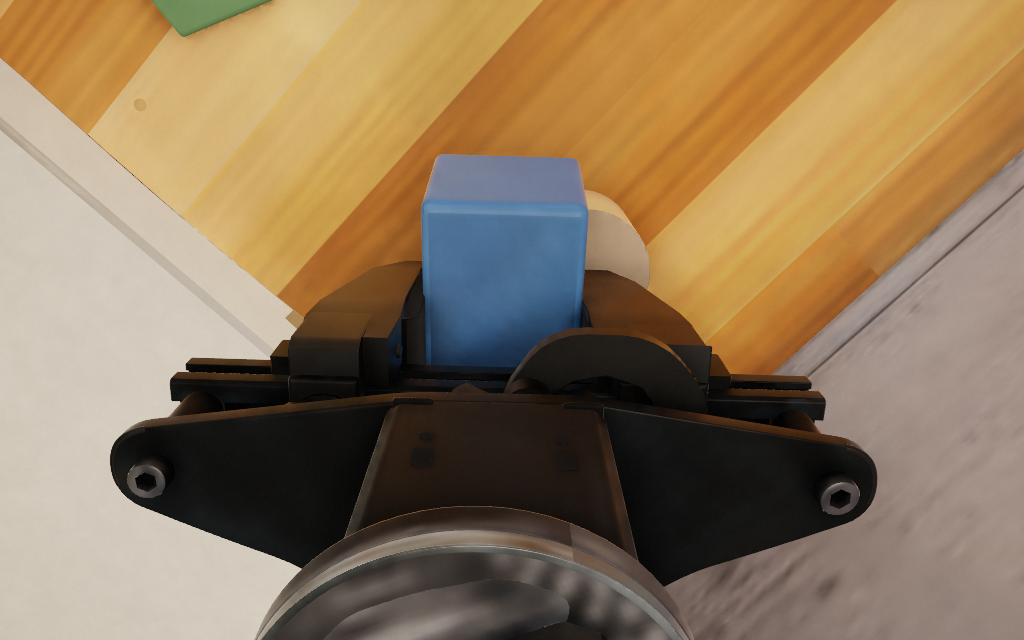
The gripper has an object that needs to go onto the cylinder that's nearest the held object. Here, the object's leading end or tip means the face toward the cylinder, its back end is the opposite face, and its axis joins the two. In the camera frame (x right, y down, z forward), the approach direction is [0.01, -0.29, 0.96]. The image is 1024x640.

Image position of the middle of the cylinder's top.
(585, 273)
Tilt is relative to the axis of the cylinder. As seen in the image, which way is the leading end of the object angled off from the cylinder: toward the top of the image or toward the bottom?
top
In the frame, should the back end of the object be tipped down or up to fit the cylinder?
up
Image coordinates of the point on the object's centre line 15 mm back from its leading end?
(502, 323)
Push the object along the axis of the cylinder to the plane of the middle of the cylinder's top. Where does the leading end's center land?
(504, 284)
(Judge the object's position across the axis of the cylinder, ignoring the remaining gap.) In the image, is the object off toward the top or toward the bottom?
Bottom
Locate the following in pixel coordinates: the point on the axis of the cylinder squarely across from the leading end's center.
(587, 280)
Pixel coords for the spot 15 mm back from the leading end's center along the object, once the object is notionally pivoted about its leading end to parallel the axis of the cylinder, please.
(502, 311)
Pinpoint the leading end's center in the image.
(504, 291)
